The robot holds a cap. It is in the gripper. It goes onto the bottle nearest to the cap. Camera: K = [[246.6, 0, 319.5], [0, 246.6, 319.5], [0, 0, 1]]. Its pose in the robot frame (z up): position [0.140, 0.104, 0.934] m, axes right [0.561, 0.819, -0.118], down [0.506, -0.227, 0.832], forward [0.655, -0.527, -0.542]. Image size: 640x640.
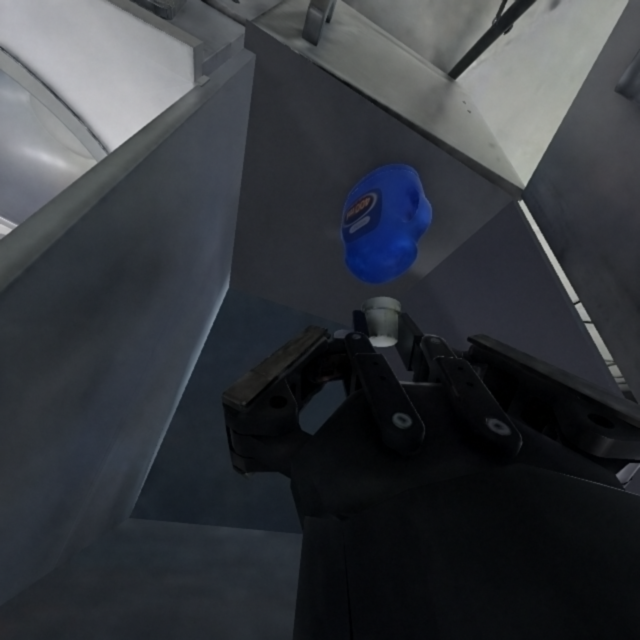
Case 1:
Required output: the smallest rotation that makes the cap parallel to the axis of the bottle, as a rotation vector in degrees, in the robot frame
[-3, -8, 0]
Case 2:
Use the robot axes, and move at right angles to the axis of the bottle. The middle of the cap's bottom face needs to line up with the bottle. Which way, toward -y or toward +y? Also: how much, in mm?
+y, 2 mm
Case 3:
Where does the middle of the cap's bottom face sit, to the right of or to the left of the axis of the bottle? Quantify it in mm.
left, 2 mm
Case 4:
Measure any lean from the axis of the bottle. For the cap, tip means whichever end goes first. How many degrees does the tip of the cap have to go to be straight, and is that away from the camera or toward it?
8°, away from the camera
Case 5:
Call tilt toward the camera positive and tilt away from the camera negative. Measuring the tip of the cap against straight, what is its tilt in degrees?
+8°
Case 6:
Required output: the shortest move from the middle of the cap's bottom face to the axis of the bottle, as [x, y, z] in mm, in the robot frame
[1.1, 2.0, 0.0]
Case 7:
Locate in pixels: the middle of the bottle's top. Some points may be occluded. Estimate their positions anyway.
(383, 275)
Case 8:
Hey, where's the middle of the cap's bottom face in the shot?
(380, 306)
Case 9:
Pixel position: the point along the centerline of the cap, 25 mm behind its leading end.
(381, 342)
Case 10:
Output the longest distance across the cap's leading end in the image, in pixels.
40 px
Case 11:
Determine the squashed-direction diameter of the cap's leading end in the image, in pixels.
19 px
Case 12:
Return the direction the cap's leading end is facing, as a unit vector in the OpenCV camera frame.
[0.08, -0.90, 0.43]
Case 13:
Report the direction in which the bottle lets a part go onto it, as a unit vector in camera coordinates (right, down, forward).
[0.12, -0.83, 0.54]
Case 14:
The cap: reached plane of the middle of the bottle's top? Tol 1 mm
no
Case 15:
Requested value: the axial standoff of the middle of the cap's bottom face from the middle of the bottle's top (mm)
28 mm
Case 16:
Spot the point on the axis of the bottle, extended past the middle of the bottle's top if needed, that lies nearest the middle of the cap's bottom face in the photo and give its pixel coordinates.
(384, 306)
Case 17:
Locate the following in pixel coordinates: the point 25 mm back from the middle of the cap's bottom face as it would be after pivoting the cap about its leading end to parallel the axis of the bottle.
(381, 339)
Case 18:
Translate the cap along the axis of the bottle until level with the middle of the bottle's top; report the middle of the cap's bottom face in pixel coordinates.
(379, 274)
